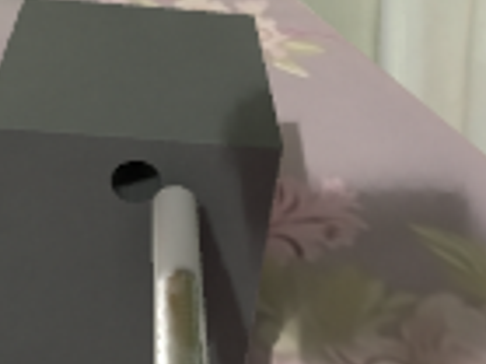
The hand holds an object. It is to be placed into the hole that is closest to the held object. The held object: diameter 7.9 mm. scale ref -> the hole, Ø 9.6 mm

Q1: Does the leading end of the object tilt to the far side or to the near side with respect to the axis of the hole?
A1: near side
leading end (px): (174, 202)
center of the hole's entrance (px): (136, 181)
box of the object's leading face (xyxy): [152, 185, 196, 219]
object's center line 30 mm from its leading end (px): (180, 339)
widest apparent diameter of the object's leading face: 43 px
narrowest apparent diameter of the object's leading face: 33 px
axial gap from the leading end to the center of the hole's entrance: 6 mm
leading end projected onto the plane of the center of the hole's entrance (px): (174, 183)
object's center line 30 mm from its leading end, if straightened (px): (176, 329)
